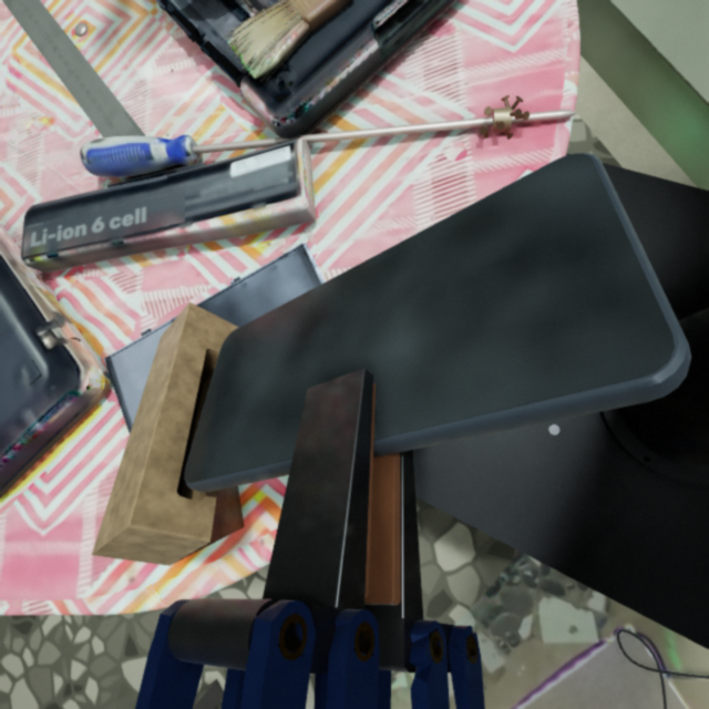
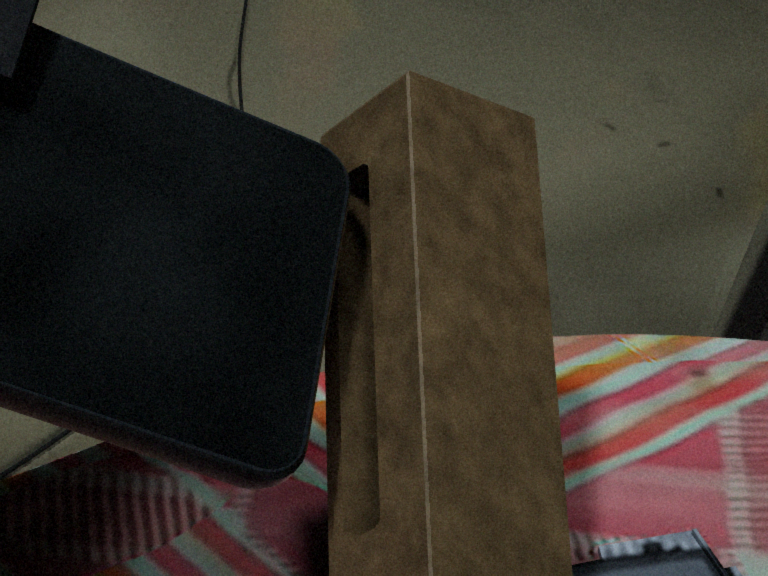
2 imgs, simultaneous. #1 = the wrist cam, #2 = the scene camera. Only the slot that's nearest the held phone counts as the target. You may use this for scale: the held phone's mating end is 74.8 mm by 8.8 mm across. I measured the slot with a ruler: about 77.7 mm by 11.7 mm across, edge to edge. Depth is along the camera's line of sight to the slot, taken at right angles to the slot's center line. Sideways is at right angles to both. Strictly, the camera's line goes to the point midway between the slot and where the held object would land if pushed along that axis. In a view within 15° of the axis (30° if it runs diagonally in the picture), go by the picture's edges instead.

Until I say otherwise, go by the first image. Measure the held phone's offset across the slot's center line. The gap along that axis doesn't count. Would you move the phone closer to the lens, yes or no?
No
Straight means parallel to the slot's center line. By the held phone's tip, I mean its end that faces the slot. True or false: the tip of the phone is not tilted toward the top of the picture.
False
